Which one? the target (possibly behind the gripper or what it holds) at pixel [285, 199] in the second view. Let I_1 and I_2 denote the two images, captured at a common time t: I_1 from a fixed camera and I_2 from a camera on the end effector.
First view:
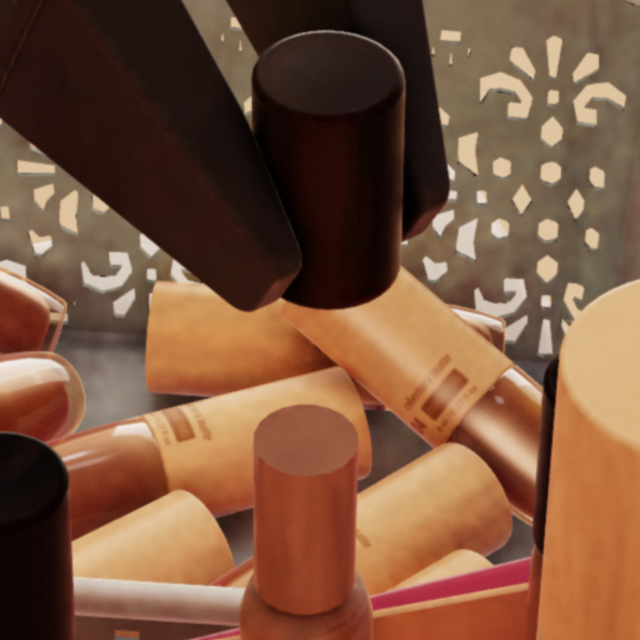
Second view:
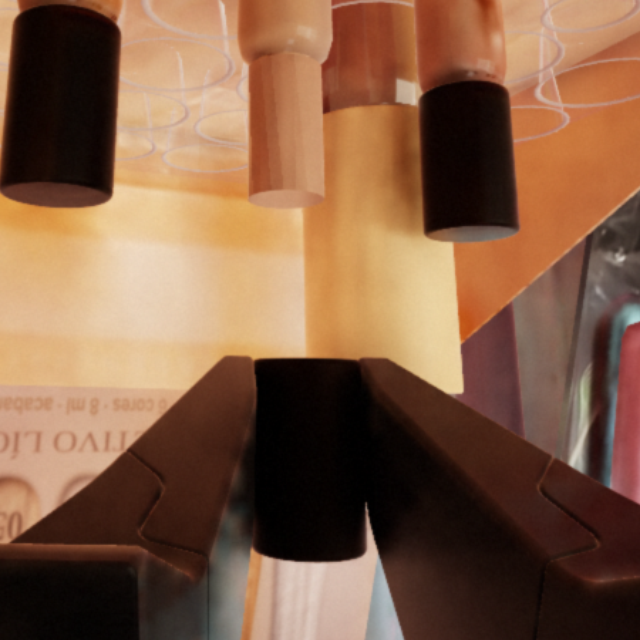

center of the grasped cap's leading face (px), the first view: [327, 265]
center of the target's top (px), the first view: [305, 439]
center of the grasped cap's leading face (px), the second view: [306, 359]
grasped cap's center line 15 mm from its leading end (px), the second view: [308, 477]
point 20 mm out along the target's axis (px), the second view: [287, 341]
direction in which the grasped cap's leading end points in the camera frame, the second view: [0.01, -0.96, 0.27]
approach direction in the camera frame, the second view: [0.01, -0.96, 0.28]
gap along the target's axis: 22.4 mm
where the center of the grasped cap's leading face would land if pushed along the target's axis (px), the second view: [303, 199]
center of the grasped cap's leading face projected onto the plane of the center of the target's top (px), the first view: [324, 429]
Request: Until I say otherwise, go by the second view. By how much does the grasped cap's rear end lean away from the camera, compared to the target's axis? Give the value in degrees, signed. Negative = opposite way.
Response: 0.7
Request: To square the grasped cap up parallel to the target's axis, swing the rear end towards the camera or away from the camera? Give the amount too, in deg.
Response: 0.7 degrees towards
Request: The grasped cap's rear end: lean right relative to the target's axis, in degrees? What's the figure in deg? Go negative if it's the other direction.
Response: -0.1
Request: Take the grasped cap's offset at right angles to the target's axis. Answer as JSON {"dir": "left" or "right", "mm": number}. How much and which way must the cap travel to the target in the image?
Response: {"dir": "left", "mm": 2.5}
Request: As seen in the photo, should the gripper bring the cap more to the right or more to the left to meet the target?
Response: It should bring it more to the left.
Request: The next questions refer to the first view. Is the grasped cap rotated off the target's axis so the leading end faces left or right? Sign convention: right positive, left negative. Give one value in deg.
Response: -0.4
